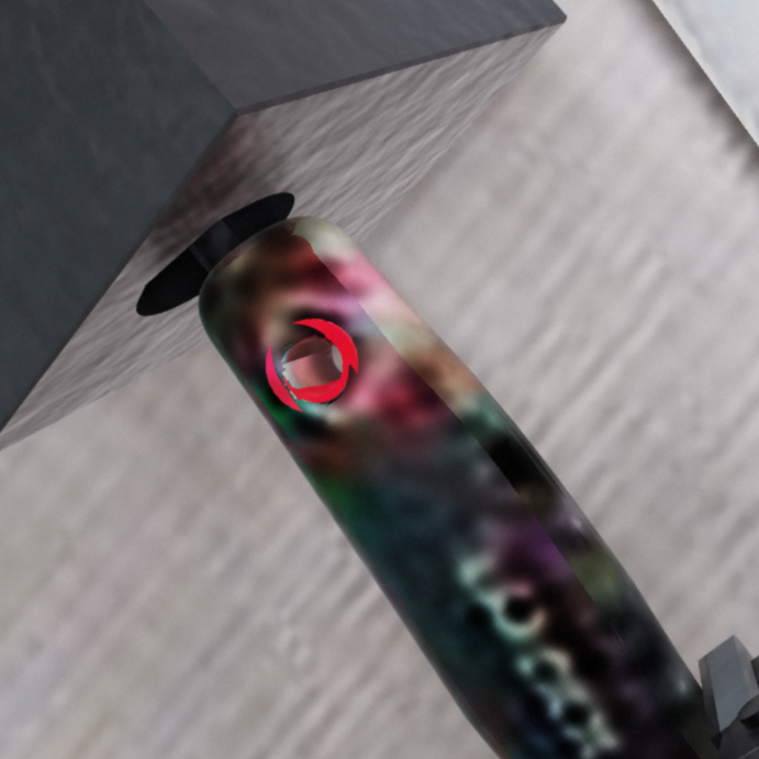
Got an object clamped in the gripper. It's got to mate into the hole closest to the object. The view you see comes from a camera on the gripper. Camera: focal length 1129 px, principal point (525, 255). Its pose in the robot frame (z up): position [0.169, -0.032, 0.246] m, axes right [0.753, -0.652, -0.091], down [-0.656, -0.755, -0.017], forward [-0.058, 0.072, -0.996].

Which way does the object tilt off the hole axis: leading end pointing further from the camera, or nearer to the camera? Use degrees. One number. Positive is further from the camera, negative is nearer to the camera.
-3

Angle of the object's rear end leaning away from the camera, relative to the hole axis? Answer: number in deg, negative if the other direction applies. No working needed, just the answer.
+3

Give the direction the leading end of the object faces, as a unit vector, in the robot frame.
[0.02, 1.00, 0.06]

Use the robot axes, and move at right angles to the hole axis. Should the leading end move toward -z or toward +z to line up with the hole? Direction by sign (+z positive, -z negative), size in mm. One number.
+0.4

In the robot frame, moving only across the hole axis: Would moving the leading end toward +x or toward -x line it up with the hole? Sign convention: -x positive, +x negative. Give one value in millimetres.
+3.7

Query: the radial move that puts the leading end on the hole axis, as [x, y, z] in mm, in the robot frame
[-3.7, 0.0, 0.4]
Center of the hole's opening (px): (218, 255)
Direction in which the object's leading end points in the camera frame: [-0.64, -0.77, 0.02]
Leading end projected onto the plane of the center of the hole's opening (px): (236, 239)
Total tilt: 3 degrees
